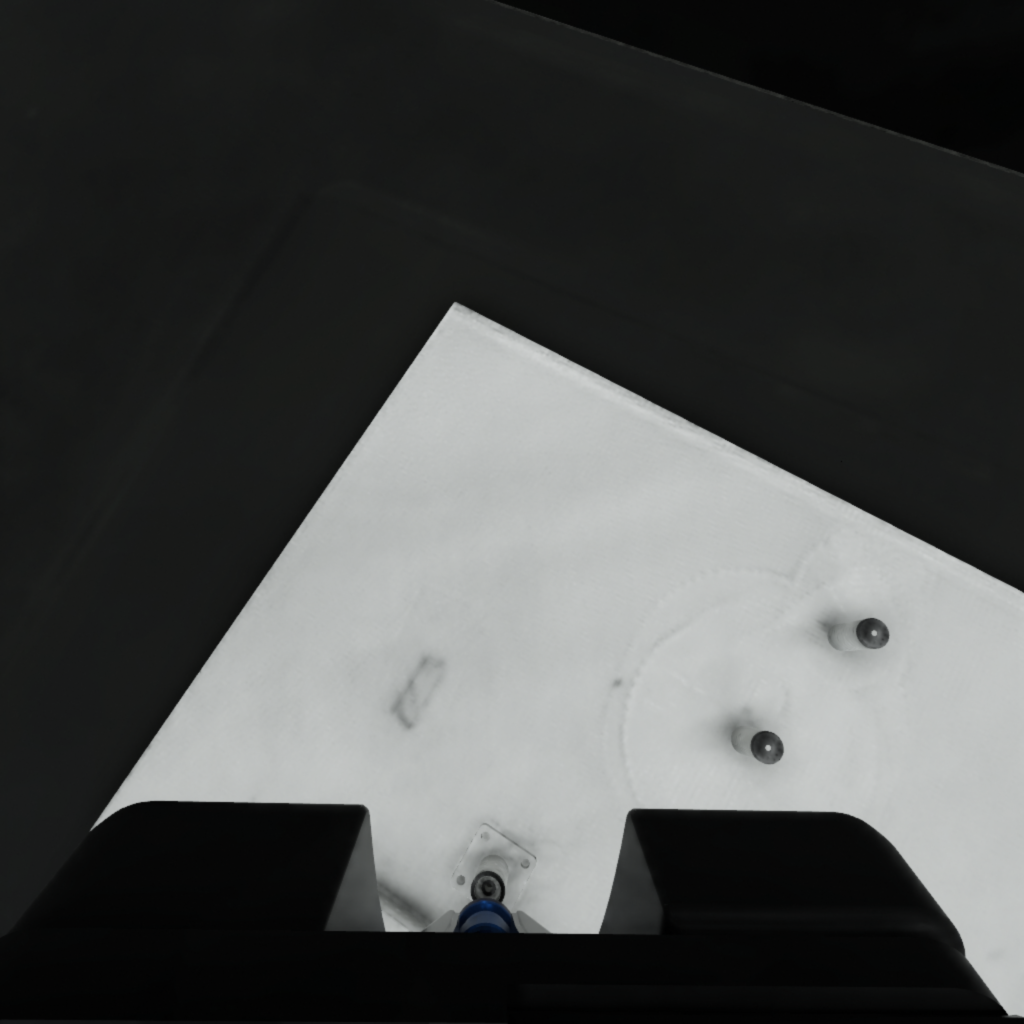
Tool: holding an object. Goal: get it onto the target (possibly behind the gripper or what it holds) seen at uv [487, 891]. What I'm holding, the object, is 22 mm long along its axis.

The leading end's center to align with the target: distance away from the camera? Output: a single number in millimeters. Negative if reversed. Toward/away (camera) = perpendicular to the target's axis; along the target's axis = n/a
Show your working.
Leading end at [484, 931], target at [487, 891]
Gap along the axis ≈ 3.6 mm
Pushed straight on, it lands at [486, 925]
Its miss has a component of 33.5 px away from the camera
Scale that way ≈ 4.66 px/mm
Offset = 33.5 / 4.66 = 7.2 mm
So: -7.2
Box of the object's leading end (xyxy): [453, 896, 515, 967]
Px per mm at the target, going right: 4.2
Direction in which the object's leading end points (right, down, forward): [-0.04, 0.26, 0.97]
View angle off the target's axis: 17 degrees
